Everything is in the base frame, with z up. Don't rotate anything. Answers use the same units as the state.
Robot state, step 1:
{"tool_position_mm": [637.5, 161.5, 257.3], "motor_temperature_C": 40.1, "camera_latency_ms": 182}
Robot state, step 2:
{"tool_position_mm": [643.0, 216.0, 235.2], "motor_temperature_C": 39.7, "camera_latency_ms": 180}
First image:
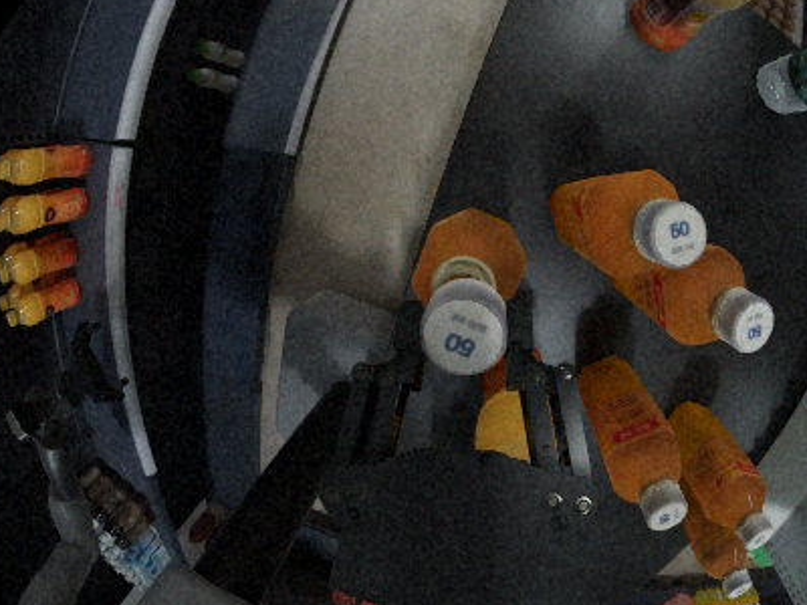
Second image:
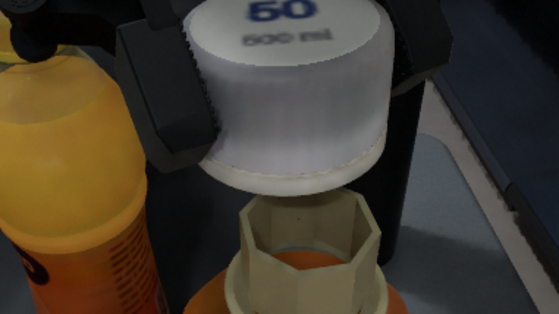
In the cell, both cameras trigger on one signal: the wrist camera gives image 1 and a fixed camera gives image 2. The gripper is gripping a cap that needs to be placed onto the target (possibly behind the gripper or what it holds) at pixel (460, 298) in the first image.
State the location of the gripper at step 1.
[637.5, 161.5, 257.3]
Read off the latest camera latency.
180 ms
